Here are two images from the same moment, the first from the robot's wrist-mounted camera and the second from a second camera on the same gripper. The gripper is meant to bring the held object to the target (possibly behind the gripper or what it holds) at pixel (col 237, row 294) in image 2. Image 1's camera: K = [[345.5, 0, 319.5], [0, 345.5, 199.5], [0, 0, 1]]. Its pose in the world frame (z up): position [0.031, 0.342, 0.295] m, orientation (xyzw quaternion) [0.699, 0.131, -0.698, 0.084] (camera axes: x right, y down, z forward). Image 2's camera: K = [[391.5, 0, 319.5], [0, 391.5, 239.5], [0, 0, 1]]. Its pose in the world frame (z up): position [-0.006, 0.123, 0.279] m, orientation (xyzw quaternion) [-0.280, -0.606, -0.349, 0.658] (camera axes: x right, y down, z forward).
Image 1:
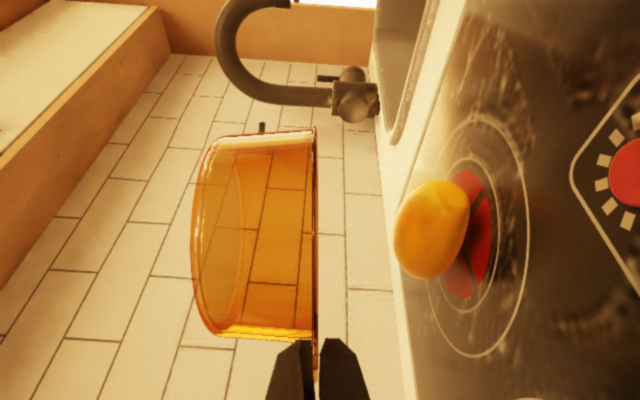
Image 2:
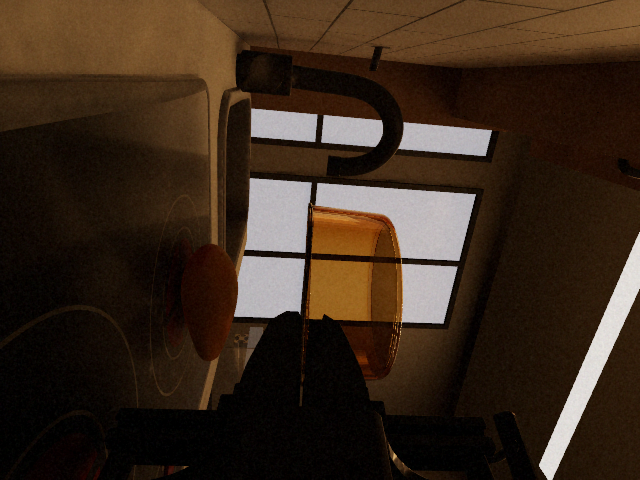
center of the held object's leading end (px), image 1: x=316, y=233
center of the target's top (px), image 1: x=395, y=231
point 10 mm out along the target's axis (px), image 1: x=370, y=229
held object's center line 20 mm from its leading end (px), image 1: x=267, y=233
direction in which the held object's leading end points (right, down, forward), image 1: [1.00, 0.00, 0.02]
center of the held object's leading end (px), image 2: x=304, y=291
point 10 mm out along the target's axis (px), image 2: x=258, y=294
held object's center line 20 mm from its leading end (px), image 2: x=346, y=293
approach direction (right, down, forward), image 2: [-0.99, -0.06, -0.11]
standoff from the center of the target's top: 31.7 mm
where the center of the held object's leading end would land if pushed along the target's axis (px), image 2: x=237, y=289
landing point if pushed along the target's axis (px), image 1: x=394, y=238

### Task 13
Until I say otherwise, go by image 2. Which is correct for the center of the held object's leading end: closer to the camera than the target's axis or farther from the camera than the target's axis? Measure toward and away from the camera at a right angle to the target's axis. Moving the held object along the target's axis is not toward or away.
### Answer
closer

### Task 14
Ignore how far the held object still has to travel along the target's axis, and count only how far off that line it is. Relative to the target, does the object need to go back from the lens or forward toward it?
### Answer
Back from the lens, 2.6 mm.

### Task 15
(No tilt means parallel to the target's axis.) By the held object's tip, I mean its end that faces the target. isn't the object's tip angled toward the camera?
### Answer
no

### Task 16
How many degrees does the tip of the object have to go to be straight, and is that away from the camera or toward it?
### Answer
4°, toward the camera

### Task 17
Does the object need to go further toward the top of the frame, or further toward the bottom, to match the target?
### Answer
Further toward the bottom

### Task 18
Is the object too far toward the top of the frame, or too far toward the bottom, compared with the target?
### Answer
Too far toward the top
